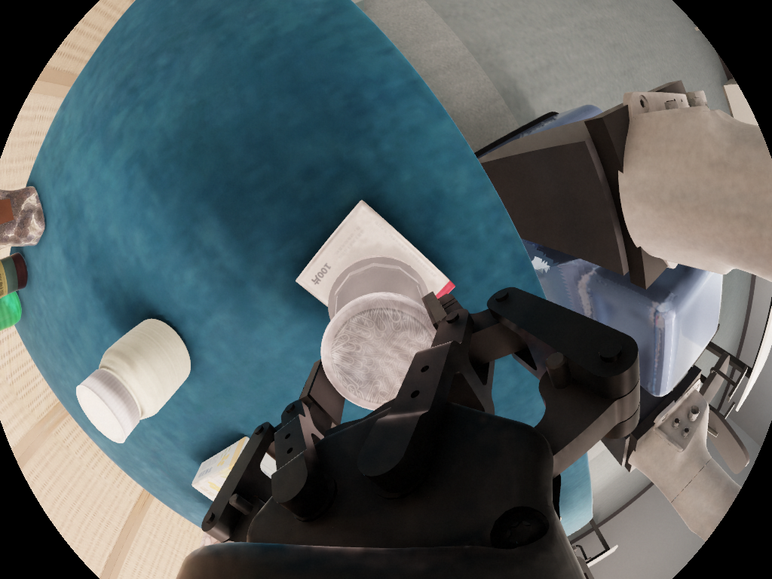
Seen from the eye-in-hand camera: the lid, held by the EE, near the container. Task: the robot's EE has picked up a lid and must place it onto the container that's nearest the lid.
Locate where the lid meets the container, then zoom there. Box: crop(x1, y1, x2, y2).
crop(280, 200, 510, 430)
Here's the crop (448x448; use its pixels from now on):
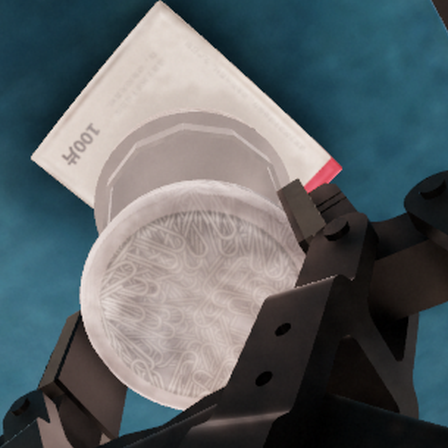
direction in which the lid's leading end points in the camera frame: [0.05, -0.18, 0.98]

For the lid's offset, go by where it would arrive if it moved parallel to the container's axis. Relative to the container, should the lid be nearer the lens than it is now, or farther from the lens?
Nearer

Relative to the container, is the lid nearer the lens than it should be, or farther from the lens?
Farther
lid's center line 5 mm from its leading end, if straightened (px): (205, 306)
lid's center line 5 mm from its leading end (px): (203, 303)
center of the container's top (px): (195, 221)
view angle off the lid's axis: 23°
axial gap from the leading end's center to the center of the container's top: 24.6 mm
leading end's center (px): (204, 296)

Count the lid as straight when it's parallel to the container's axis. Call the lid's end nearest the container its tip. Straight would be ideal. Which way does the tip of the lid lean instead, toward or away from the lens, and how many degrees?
Away from the lens, 9°

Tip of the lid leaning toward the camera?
No
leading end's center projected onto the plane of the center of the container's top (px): (198, 254)
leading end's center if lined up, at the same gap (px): (200, 259)
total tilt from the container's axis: 11°
